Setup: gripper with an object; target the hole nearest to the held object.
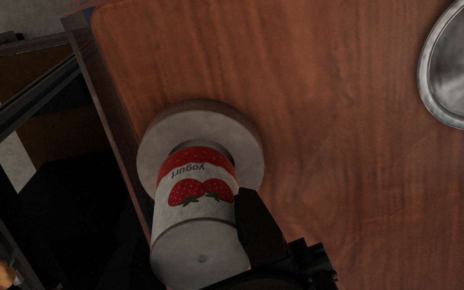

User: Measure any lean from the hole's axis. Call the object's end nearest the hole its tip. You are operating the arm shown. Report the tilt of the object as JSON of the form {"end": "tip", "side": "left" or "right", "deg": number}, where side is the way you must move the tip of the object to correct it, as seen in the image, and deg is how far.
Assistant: {"end": "tip", "side": "right", "deg": 7}

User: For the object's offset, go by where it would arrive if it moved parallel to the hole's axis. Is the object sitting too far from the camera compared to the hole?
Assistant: No

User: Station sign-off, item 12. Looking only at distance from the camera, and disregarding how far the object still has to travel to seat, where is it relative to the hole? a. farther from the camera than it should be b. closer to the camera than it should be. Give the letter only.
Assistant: b

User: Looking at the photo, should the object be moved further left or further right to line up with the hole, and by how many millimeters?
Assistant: Further right, 1.5 mm

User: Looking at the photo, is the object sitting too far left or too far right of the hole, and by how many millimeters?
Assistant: Too far left, 1.5 mm
